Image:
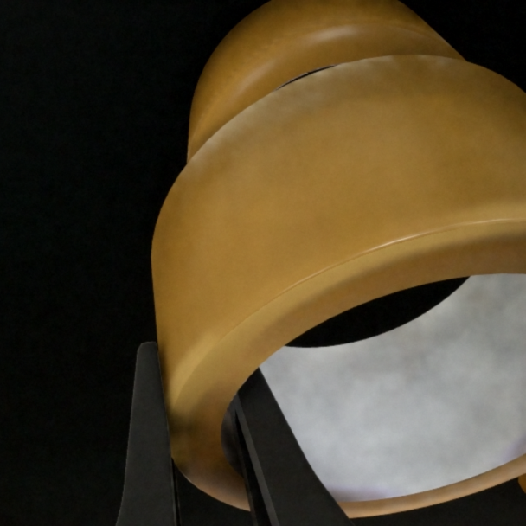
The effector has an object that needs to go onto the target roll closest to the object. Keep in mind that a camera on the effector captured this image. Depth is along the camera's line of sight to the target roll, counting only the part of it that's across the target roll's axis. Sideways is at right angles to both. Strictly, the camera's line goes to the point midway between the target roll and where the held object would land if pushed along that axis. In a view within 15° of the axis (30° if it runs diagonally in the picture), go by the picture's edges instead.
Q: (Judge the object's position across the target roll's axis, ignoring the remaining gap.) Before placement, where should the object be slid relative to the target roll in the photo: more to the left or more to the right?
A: It should be slid more to the right.

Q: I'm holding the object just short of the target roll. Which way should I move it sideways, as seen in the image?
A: Right.

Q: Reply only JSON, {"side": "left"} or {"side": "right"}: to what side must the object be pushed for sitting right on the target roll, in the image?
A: {"side": "right"}

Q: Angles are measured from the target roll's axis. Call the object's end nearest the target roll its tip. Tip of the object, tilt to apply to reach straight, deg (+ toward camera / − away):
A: -11°

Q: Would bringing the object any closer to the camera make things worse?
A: Yes

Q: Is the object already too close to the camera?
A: Yes

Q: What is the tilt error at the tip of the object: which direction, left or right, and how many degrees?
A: Left, 2°
